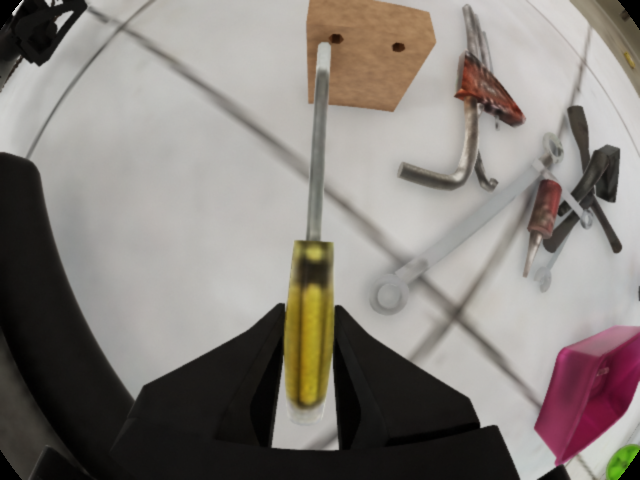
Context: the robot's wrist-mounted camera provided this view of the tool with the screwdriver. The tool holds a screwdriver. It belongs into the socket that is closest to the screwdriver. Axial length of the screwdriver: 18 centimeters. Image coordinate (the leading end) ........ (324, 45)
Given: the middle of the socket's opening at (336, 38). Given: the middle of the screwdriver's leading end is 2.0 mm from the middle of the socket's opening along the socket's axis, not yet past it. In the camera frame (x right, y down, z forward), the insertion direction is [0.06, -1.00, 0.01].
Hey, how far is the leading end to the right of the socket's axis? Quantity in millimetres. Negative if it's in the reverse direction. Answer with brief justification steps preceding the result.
Leading end at (324, 45), socket at (336, 38)
Gap along the axis ≈ 2.0 mm
Pushed straight in, it lands at (324, 42)
Its miss has a component of 11.1 px left
Scale that way ≈ 2.02 px/mm
Offset = 11.1 / 2.02 = 5.5 mm
=> -5.5

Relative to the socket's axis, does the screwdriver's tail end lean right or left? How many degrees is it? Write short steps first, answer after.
Leading end at (324, 45)
50 mm back along its center line: (318, 129)
If it were straight, that would be at (318, 130)
The difference has a component of 0.5 px right
At about 2.36 px/mm, that's 0.5 / 2.36 = 0.2 mm
Its tail end leans asin(0.2 / 50) = 0° that way
=> 0°

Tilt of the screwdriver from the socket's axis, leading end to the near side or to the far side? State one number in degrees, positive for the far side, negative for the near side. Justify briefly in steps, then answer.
If it were straight, the screwdriver would be seen about 47° from end-on
It's seen about 46° from end-on
Its tail end leans 47 - 46 = 1° to the near side, so its leading end points to the far side
=> 1

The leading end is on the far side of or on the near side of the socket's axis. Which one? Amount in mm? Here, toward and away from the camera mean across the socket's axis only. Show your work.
Leading end at (324, 45), socket at (336, 38)
Gap along the axis ≈ 2.0 mm
Pushed straight in, it lands at (324, 42)
Its miss has a component of 4.7 px to the far side
Scale that way ≈ 1.28 px/mm
Offset = 4.7 / 1.28 = 3.7 mm
=> far side, 3.7 mm
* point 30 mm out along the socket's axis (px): (333, 84)
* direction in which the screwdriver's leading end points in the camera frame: [0.06, -1.00, 0.03]
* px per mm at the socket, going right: 2.0
